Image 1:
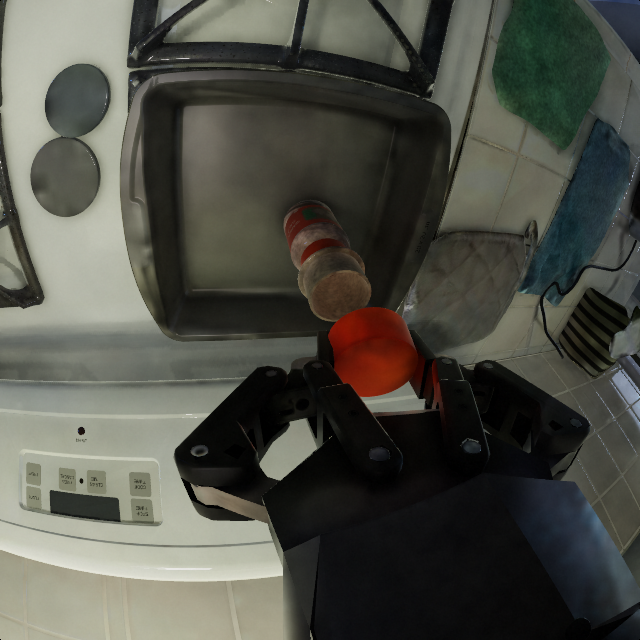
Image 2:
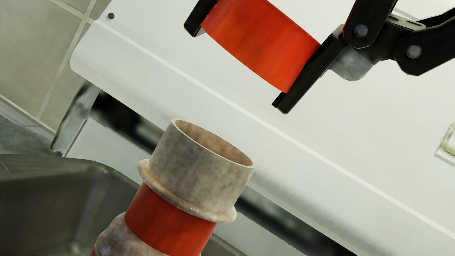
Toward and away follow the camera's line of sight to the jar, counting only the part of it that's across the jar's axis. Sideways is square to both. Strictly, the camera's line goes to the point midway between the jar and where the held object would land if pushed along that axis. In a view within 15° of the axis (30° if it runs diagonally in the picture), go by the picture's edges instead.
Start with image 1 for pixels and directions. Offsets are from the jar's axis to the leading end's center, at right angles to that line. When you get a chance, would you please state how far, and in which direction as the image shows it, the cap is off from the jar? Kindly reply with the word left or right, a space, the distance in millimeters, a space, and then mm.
right 4.2 mm

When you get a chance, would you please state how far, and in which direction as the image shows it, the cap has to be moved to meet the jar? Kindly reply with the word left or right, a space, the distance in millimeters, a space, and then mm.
left 4.2 mm

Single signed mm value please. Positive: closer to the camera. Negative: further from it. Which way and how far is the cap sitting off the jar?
-4.8

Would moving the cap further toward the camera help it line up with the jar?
Yes

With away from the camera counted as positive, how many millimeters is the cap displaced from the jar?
4.8 mm

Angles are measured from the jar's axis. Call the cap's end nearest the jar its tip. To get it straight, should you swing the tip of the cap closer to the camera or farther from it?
closer

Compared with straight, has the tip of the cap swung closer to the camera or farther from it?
farther

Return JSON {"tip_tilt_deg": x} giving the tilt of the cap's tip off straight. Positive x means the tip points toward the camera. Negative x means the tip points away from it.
{"tip_tilt_deg": -5}

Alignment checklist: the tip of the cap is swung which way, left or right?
right

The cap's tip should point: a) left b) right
a

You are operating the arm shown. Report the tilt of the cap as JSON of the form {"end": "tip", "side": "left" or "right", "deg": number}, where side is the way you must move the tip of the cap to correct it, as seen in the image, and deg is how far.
{"end": "tip", "side": "left", "deg": 8}
